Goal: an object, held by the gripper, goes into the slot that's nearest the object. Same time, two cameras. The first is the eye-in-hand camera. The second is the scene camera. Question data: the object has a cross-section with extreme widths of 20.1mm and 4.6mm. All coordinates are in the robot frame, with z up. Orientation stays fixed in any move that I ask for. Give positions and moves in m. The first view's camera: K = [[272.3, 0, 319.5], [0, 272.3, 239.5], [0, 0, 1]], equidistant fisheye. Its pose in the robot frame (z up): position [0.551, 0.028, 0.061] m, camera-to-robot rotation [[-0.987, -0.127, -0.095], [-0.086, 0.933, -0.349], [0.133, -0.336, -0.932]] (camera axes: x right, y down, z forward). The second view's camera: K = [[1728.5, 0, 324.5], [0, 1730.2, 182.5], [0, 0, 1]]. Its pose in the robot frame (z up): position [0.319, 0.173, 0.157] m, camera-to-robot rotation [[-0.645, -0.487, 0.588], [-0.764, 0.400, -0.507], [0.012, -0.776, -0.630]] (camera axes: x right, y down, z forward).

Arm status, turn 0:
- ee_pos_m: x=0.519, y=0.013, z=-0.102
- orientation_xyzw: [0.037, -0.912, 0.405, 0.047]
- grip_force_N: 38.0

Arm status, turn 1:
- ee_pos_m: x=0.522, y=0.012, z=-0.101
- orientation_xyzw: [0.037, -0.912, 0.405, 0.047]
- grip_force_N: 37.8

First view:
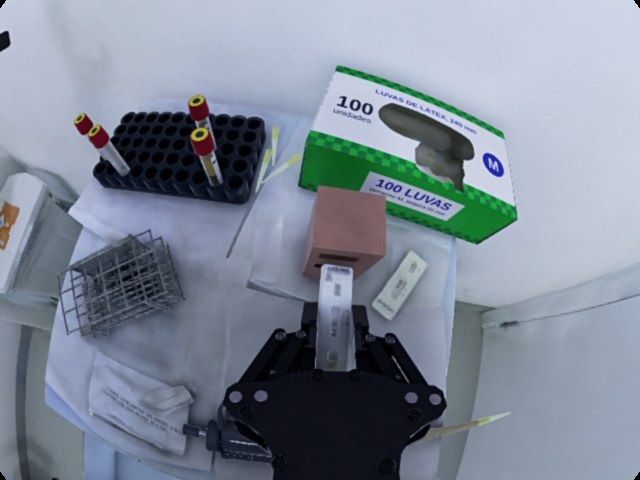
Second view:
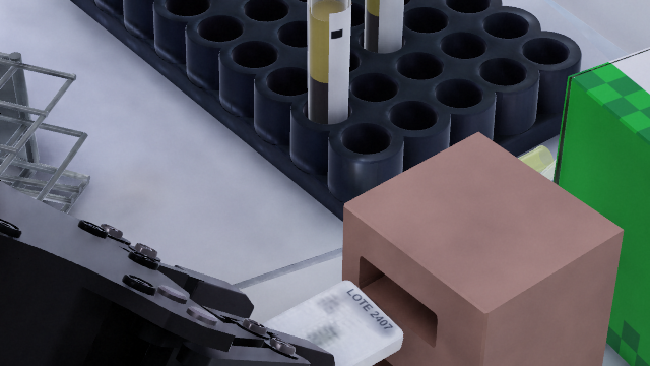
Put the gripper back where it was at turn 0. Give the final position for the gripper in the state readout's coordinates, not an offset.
x=0.519, y=0.013, z=-0.102

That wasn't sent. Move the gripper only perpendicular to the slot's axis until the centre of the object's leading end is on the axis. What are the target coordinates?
x=0.522, y=0.012, z=-0.101

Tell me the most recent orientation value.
[0.037, -0.912, 0.405, 0.047]

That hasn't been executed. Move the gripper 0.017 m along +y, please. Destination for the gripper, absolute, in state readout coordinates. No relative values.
x=0.522, y=0.029, z=-0.101
